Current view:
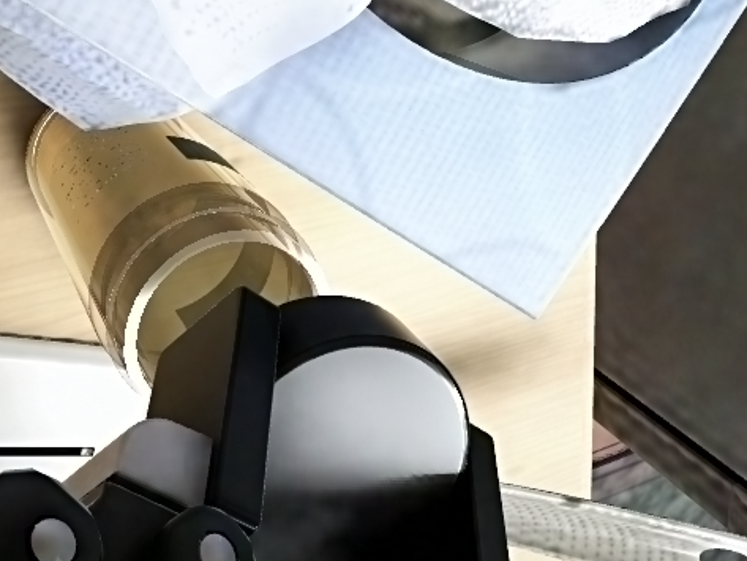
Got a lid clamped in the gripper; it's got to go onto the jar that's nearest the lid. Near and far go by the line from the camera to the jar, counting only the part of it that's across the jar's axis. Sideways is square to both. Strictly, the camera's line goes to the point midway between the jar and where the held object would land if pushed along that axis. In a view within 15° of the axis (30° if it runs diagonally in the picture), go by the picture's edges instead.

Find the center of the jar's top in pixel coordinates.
(232, 331)
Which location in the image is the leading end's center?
(311, 417)
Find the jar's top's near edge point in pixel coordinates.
(175, 253)
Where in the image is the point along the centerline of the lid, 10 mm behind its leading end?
(333, 448)
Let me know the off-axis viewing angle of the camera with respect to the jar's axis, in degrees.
32.0
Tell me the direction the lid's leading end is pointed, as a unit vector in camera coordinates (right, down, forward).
[-0.39, -0.24, 0.89]
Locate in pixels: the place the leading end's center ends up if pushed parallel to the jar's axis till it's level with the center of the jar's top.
(274, 367)
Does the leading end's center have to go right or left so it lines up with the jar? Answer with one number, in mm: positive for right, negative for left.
-2.1
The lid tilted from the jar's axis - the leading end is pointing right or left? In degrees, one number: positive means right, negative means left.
+1.1
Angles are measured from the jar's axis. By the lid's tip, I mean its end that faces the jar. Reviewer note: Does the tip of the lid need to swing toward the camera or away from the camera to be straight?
The tip needs to swing 4.5° toward the camera.
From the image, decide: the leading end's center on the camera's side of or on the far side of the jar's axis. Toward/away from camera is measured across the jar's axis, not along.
Far side
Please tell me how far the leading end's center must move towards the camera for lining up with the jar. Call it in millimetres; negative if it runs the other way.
+10.9
